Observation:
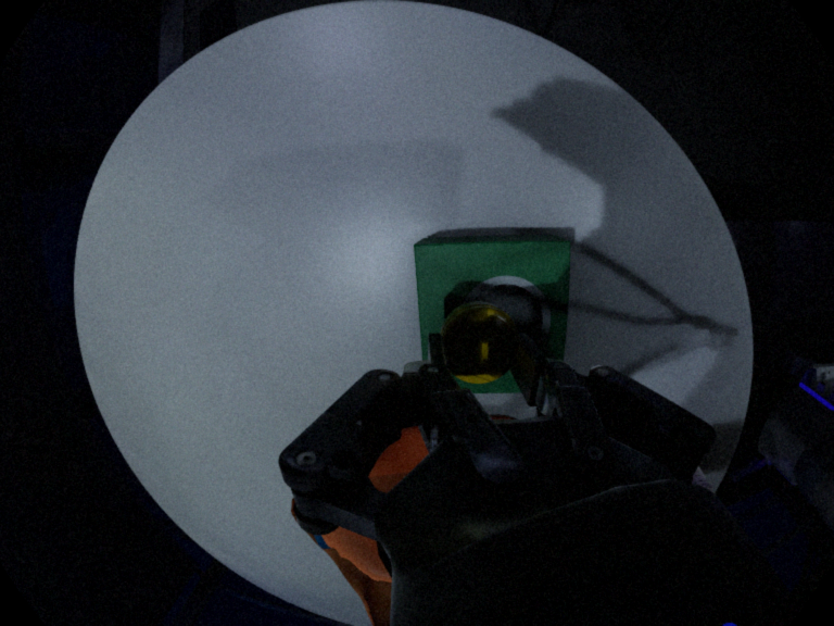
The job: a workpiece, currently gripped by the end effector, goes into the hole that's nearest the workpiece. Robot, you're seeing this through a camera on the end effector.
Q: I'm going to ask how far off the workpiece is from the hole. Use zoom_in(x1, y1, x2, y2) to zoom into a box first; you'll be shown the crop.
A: zoom_in(360, 210, 610, 460)
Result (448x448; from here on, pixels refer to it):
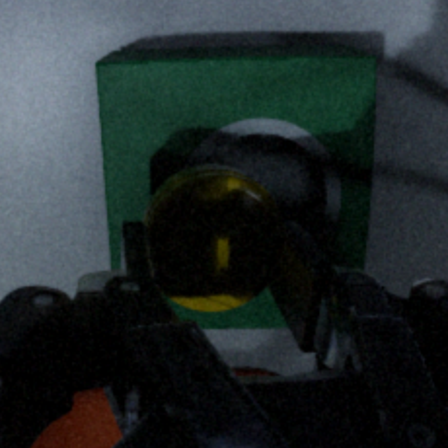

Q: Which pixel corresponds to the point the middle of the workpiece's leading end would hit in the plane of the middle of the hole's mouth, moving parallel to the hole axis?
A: (209, 220)

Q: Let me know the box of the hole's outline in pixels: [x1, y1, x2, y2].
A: [191, 133, 326, 262]

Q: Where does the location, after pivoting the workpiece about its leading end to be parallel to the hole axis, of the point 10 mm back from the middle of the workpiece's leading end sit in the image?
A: (208, 244)

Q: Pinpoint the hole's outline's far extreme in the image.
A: (265, 261)

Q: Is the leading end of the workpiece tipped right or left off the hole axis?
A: left

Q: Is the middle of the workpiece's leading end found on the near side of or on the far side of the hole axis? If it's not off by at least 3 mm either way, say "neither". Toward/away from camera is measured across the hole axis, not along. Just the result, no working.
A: far side

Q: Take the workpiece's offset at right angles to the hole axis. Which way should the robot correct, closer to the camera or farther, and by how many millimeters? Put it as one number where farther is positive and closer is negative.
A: -4.9 mm

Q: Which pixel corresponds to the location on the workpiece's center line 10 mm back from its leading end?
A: (213, 241)

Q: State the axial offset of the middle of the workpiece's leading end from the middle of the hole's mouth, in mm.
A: 7.7 mm

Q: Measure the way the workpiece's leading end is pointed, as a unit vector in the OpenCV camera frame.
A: [0.03, -0.23, 0.97]

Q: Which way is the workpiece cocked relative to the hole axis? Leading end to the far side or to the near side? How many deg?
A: far side, 4°

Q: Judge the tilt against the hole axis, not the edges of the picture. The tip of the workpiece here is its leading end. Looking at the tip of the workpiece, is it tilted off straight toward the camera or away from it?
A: Away

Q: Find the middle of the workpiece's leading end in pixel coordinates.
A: (208, 230)

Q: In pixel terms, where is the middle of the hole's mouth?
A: (260, 200)

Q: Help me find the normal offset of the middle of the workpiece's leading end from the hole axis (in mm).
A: 16.9 mm
